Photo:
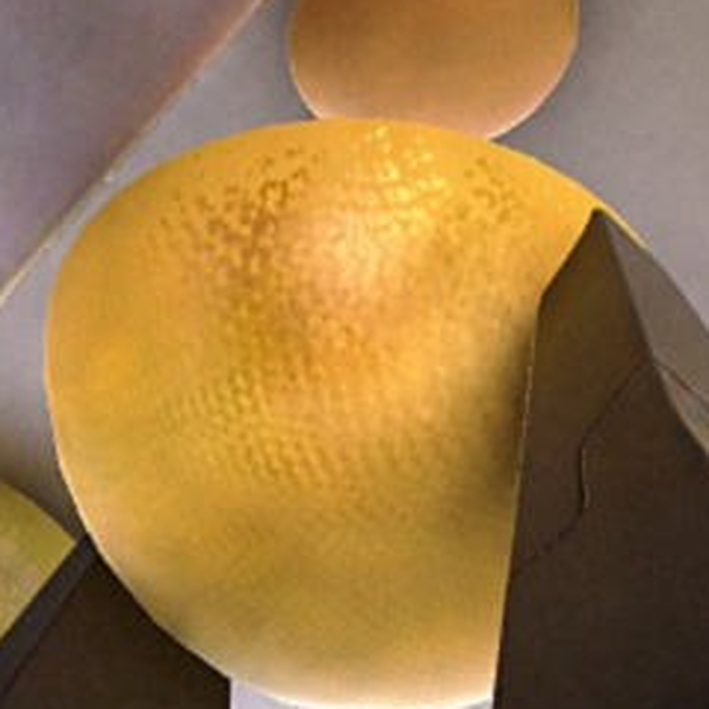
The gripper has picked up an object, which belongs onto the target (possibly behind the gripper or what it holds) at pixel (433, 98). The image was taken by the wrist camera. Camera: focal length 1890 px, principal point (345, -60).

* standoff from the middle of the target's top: 34.7 mm
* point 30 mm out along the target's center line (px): (438, 299)
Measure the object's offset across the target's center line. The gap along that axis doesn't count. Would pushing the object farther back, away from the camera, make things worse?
Yes
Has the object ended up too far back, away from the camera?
Yes
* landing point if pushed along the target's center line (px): (363, 125)
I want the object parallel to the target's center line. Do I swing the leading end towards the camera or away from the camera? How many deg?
3° away
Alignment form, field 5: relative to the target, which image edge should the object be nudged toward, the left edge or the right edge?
Right edge
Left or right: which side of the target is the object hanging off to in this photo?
left
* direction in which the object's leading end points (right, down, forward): [-0.03, -0.60, 0.80]
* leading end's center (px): (356, 364)
